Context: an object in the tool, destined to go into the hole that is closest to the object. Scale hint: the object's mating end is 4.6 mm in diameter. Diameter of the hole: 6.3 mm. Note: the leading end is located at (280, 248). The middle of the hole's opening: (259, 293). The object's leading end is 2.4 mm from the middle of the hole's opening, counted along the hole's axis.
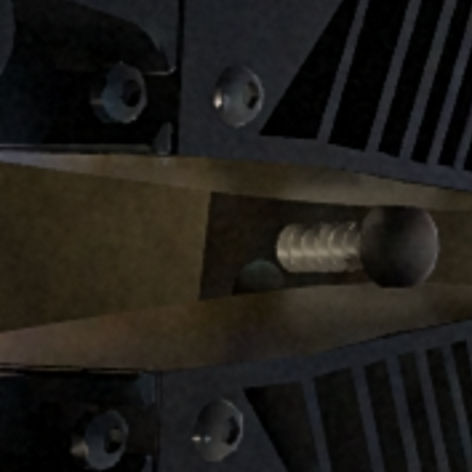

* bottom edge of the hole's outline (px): (258, 327)
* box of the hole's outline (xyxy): [231, 260, 286, 327]
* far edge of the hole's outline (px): (286, 293)
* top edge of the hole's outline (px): (260, 260)
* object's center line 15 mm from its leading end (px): (406, 244)
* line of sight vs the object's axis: 44°
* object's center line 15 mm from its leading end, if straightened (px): (406, 248)
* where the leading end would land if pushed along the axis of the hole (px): (260, 248)

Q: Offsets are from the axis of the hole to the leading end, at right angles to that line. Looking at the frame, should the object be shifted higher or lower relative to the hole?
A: Lower

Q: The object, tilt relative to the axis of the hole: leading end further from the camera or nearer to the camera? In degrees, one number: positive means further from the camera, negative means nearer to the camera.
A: 0
